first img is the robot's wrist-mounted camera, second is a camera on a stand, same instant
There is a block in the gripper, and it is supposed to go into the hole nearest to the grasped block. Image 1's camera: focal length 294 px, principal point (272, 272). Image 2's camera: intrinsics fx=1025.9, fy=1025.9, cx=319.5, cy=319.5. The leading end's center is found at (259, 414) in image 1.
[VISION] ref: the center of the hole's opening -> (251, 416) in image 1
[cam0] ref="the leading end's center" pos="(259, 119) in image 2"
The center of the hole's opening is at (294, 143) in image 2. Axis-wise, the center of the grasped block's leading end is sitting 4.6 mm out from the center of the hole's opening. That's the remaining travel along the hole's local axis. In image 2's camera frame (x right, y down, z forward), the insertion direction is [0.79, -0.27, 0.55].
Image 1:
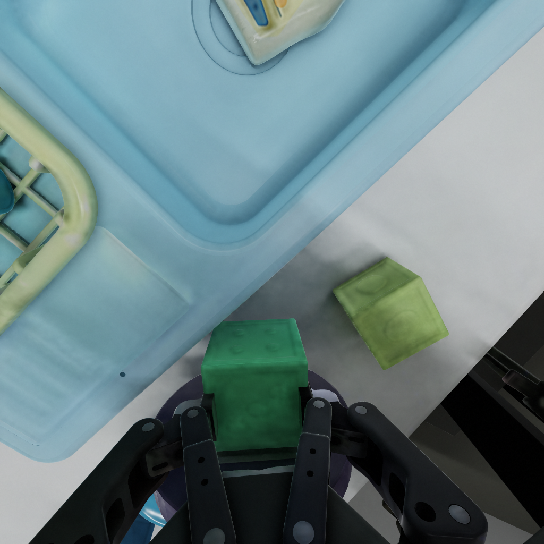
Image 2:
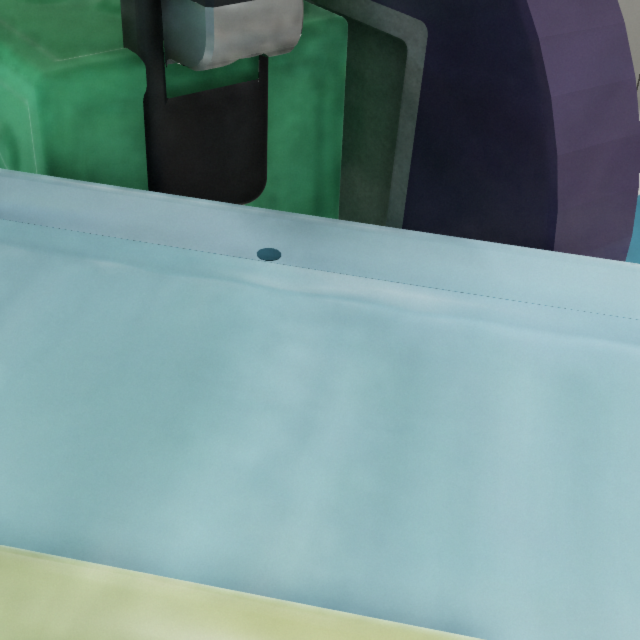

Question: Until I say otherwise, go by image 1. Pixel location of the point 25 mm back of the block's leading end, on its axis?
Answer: (258, 380)
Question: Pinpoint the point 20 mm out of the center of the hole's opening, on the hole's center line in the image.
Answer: (249, 391)
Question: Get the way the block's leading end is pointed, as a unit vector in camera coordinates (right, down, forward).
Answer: [0.03, 0.96, 0.26]
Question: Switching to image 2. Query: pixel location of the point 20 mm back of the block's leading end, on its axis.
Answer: (168, 141)
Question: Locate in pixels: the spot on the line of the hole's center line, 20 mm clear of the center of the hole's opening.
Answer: (206, 163)
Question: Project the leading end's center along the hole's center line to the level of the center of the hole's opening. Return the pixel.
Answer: (278, 115)
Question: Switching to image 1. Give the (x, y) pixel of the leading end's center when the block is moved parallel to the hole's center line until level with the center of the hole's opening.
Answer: (260, 420)
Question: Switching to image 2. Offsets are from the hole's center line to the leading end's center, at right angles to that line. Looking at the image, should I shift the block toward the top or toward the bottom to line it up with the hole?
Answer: Shift it toward the bottom of the image.
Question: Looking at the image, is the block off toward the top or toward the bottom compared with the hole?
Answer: It's off toward the top of the image.
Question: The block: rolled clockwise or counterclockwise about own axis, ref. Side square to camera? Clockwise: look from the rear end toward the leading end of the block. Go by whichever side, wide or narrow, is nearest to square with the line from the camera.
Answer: clockwise
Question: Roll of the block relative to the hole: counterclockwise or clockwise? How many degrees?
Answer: 0°
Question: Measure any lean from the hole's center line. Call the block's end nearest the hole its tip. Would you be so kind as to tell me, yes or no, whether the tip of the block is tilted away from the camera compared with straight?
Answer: No
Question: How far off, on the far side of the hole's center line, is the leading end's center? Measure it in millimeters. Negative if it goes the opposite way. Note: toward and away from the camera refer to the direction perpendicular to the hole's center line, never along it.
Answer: +3.3
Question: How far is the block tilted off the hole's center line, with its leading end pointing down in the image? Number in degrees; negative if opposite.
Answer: -2
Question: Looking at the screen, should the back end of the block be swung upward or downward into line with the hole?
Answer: upward
